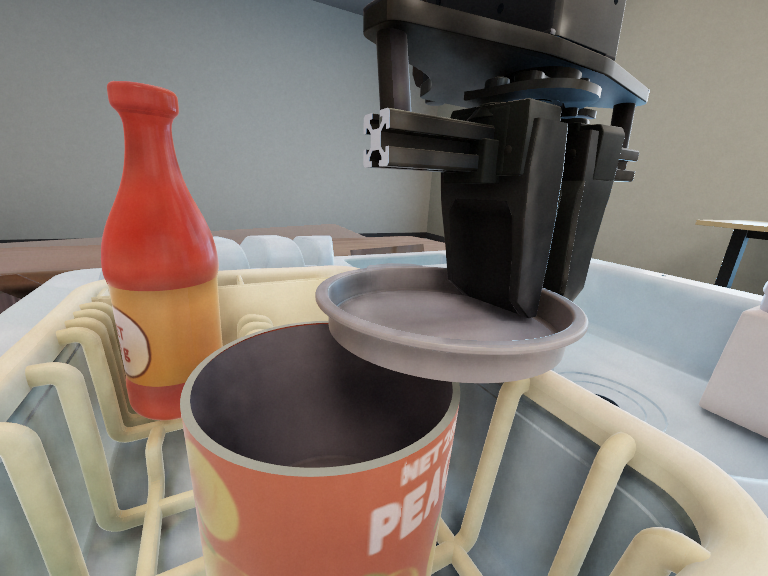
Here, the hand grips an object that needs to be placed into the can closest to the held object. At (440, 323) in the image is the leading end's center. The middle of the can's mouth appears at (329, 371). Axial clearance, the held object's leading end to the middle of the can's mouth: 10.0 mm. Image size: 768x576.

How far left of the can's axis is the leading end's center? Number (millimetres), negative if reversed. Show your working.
Leading end at (440, 323), can at (329, 371)
Gap along the axis ≈ 10.0 mm
Pushed straight in, it lands at (436, 357)
Its miss has a component of 106.1 px right
Scale that way ≈ 3.85 px/mm
Offset = 106.1 / 3.85 = 27.6 mm
=> -27.6
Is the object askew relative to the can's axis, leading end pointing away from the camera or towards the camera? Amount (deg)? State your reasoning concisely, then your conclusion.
Leading end at (440, 323)
10 mm back along its center line: (444, 287)
If it were straight, that would be at (444, 287)
The difference has a component of 0.3 px away from the camera
At about 1.24 px/mm, that's 0.3 / 1.24 = 0.2 mm
Its top leans asin(0.2 / 10) = 1° that way, so its leading end points towards the camera
=> Towards, 1 degree
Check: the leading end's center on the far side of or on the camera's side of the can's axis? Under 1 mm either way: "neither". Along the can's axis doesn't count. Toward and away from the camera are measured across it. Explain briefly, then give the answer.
Leading end at (440, 323), can at (329, 371)
Gap along the axis ≈ 10.0 mm
Pushed straight in, it lands at (436, 357)
Its miss has a component of 20.9 px away from the camera
Scale that way ≈ 1.94 px/mm
Offset = 20.9 / 1.94 = 10.8 mm
=> Far side
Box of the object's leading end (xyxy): [328, 292, 563, 383]
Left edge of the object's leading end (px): (330, 316)
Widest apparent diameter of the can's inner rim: 264 px
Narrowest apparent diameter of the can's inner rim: 144 px
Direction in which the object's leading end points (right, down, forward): [-0.06, 0.96, 0.27]
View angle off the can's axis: 59 degrees
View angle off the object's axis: 69 degrees
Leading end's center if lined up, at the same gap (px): (329, 333)
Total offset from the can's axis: 29.6 mm
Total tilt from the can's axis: 2 degrees
